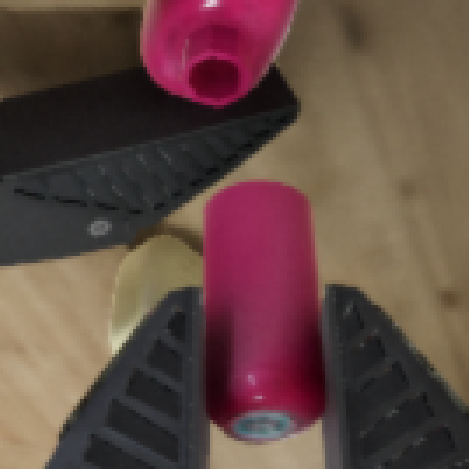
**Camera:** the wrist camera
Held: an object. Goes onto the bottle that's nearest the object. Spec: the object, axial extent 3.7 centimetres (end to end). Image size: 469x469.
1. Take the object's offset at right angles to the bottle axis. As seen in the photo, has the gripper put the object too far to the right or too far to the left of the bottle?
It has put it too far to the right.

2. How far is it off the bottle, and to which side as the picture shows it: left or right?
7.8 mm to the right

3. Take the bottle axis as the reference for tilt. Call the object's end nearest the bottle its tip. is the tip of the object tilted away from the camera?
no

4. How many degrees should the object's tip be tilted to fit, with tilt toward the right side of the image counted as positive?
2°

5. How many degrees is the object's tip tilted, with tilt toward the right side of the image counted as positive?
-2°

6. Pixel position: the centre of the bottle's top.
(215, 79)

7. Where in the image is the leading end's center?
(258, 211)

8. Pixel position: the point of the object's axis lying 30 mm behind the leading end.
(265, 381)

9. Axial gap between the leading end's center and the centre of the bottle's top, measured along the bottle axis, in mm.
33.0 mm

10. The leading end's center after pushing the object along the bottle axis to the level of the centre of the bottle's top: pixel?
(256, 84)
